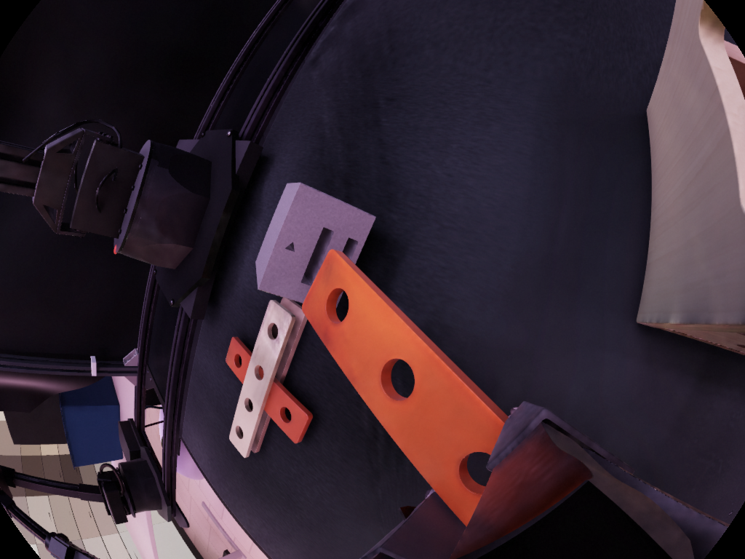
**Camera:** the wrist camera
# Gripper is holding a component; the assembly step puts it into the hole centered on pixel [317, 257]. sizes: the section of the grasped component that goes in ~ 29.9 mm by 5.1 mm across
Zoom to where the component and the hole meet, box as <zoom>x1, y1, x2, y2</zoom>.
<zoom>220, 160, 570, 510</zoom>
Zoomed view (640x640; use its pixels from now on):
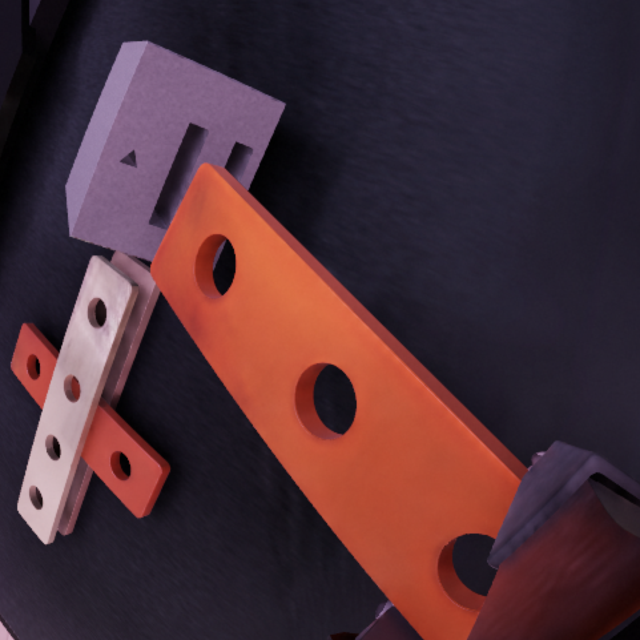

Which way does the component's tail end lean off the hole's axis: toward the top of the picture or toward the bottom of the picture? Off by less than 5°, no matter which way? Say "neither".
Down

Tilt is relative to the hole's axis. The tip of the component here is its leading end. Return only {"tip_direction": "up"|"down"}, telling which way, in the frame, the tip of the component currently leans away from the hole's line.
{"tip_direction": "up"}

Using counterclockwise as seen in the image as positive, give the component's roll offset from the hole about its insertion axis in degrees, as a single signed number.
2

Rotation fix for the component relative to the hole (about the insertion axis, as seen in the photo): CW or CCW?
CW

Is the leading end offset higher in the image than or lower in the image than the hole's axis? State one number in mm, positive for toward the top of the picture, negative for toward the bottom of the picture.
-1

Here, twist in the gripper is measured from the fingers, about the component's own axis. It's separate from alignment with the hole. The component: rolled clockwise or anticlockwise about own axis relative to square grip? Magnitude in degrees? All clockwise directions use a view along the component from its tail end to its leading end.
1° anticlockwise

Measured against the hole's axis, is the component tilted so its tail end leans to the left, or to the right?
Right

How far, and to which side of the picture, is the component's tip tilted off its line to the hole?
12° to the left

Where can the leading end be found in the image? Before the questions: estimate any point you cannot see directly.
(182,218)

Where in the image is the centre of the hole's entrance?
(178,177)

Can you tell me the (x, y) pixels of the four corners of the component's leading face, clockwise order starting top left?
(202,159), (220,164), (165,271), (147,270)

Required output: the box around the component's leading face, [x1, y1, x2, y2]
[147, 159, 220, 271]

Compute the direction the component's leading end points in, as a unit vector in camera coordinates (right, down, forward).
[-0.55, -0.55, 0.63]

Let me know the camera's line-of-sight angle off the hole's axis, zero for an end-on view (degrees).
18

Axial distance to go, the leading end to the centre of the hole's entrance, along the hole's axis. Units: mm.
34 mm

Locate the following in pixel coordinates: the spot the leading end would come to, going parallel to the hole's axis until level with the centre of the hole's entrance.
(155,181)

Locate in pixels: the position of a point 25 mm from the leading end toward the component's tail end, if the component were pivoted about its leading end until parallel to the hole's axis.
(214,260)
